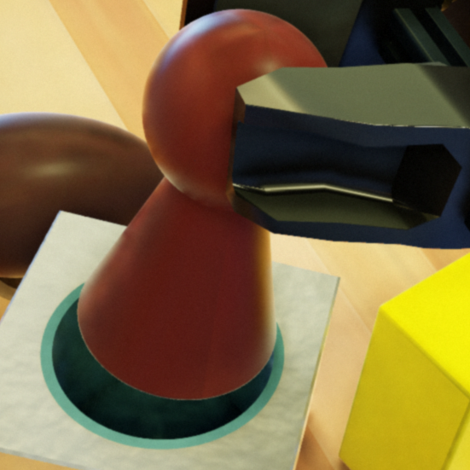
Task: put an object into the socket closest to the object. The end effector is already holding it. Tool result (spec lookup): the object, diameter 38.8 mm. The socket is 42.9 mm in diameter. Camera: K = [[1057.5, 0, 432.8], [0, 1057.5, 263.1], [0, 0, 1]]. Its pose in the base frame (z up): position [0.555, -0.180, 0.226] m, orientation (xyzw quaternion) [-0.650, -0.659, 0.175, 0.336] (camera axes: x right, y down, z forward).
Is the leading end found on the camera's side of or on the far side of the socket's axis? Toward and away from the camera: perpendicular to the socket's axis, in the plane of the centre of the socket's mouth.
far side
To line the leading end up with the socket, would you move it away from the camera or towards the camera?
towards
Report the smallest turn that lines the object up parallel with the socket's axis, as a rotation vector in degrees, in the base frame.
[8, 0, 0]
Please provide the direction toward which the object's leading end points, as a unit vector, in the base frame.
[0.00, -0.13, -0.99]
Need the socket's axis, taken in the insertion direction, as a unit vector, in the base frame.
[0.00, 0.00, -1.00]
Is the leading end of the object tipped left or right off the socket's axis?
left
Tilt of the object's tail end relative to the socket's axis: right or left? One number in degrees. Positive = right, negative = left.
7.7
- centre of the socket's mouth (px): (166, 348)
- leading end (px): (179, 320)
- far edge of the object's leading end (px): (183, 248)
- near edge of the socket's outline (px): (159, 439)
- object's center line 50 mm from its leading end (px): (233, 136)
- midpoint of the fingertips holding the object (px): (200, 66)
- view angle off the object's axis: 39.3°
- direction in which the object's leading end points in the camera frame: [-0.34, 0.65, 0.68]
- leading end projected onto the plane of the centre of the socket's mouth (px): (178, 336)
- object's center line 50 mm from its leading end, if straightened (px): (192, 129)
